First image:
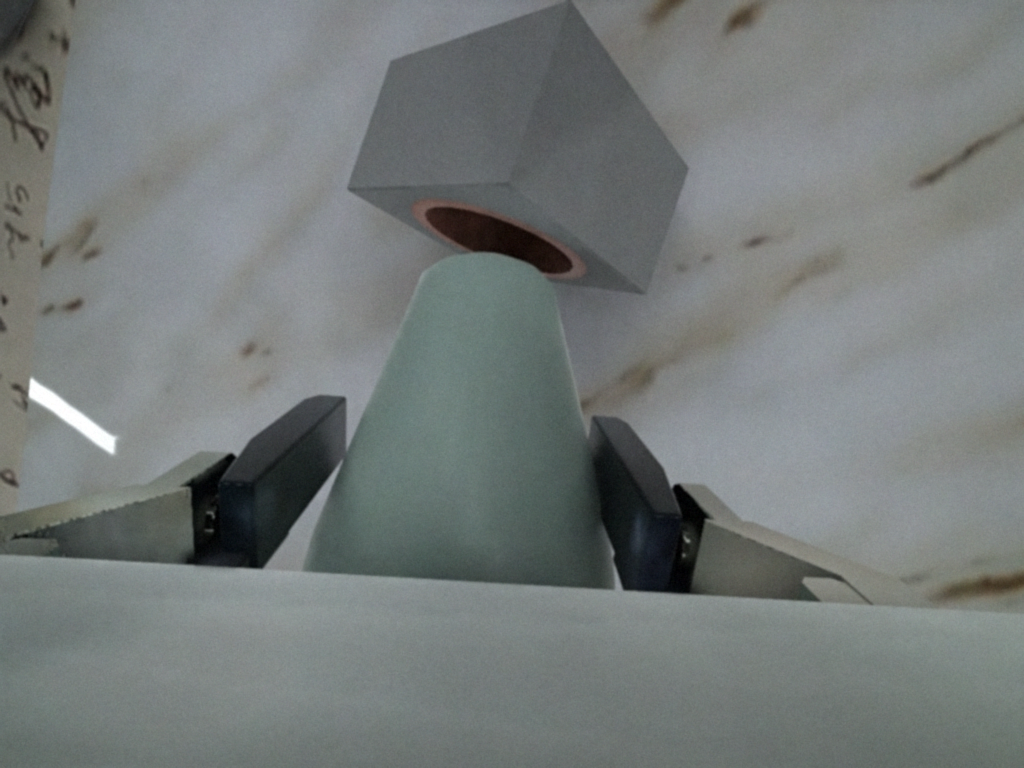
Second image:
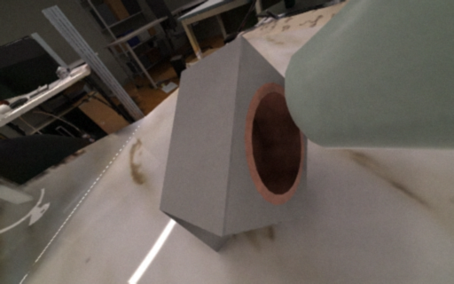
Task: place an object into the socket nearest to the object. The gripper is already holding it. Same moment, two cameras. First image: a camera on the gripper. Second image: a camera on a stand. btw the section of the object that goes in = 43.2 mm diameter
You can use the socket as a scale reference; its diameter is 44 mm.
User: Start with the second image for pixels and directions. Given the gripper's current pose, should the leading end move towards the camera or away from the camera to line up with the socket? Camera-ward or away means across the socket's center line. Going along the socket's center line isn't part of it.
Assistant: away
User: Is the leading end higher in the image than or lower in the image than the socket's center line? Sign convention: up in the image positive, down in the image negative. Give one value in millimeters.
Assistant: 13
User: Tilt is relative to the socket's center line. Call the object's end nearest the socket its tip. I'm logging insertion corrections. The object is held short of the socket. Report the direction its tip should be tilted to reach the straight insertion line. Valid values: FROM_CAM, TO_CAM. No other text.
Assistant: FROM_CAM
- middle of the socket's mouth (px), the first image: (499, 243)
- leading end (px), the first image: (491, 259)
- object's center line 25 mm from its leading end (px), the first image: (481, 355)
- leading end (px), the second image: (290, 110)
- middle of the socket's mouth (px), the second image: (281, 142)
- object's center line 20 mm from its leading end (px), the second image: (353, 85)
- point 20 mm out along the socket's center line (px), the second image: (333, 139)
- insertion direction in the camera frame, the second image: [-0.72, 0.06, 0.69]
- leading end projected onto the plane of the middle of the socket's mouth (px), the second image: (271, 113)
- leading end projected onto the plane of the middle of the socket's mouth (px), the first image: (501, 229)
